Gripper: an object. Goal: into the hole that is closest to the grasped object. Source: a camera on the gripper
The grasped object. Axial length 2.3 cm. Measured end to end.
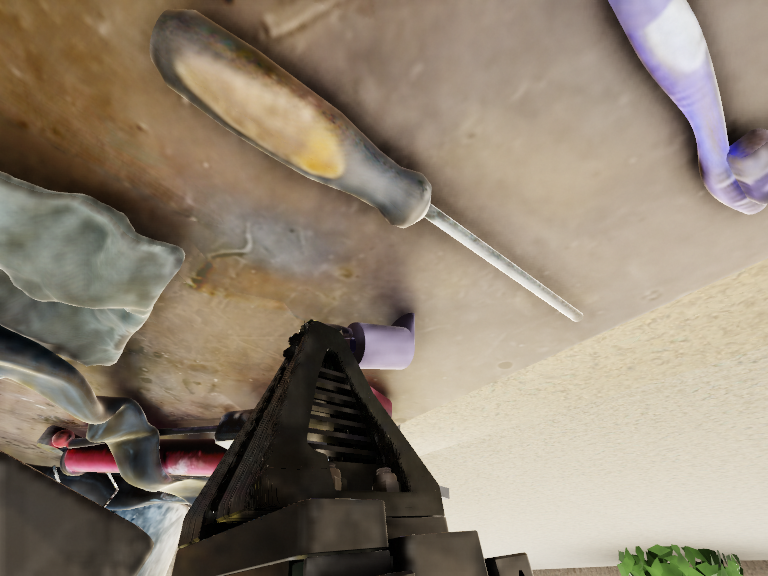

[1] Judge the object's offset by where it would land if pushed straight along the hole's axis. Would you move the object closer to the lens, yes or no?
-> Yes
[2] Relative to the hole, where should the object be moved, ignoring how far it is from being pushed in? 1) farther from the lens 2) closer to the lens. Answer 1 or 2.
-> 2
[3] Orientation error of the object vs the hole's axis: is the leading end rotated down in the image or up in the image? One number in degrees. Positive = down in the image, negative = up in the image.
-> 0
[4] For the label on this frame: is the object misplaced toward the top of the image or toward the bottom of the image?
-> Top
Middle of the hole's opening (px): [352, 345]
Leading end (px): [351, 333]
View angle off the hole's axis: 59°
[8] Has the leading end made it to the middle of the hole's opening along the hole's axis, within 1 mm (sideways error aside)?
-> Yes
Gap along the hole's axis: 1 mm
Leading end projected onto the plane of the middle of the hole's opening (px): [352, 333]
